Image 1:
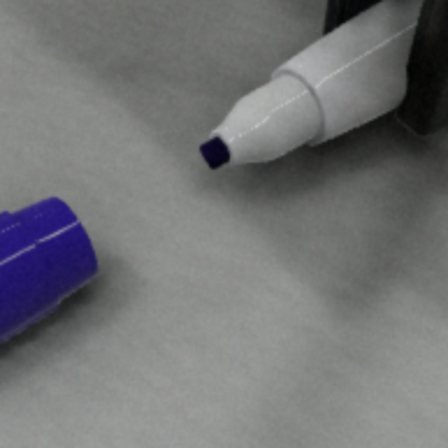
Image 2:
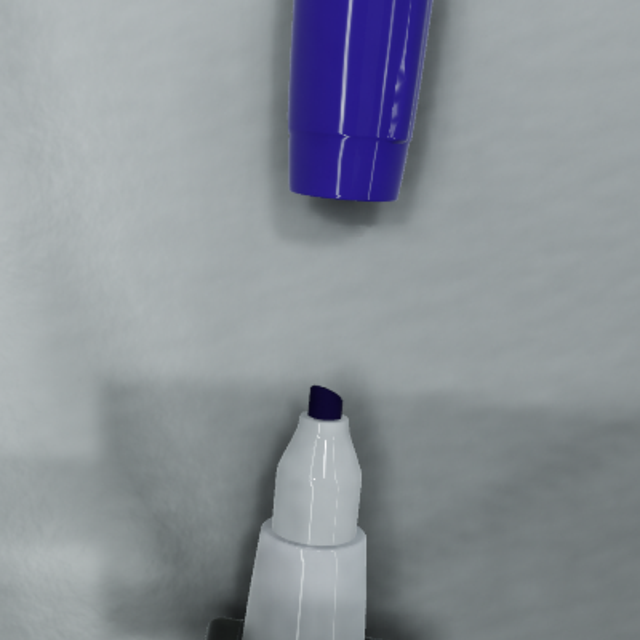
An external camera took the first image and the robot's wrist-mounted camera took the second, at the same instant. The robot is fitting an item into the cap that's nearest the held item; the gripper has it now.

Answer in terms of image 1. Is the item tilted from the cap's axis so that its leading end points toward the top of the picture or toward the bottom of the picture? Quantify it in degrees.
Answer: 1° down
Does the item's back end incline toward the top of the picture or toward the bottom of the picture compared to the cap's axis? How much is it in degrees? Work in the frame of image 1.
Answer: 1° up
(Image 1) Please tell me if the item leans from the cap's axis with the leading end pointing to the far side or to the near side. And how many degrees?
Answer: 1° to the far side
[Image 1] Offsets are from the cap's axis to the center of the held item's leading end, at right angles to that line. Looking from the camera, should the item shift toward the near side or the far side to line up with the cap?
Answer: Far side
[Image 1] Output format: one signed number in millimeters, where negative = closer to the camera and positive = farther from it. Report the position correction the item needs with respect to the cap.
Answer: 1.6
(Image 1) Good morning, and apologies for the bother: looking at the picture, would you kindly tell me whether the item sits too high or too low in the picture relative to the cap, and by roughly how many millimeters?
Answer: Too high, by 1.0 mm
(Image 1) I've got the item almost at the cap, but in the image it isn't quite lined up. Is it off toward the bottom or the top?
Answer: top
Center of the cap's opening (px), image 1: [73, 236]
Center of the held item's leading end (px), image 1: [201, 160]
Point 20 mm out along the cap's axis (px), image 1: [174, 182]
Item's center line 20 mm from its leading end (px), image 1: [292, 109]
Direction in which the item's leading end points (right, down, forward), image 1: [-0.80, 0.49, -0.34]
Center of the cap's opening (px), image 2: [343, 195]
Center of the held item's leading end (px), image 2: [323, 384]
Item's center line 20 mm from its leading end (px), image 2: [310, 520]
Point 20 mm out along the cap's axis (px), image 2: [328, 342]
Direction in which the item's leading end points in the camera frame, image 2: [0.07, -0.96, -0.27]
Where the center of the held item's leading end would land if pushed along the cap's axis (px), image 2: [342, 196]
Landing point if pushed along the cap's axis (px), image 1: [73, 229]
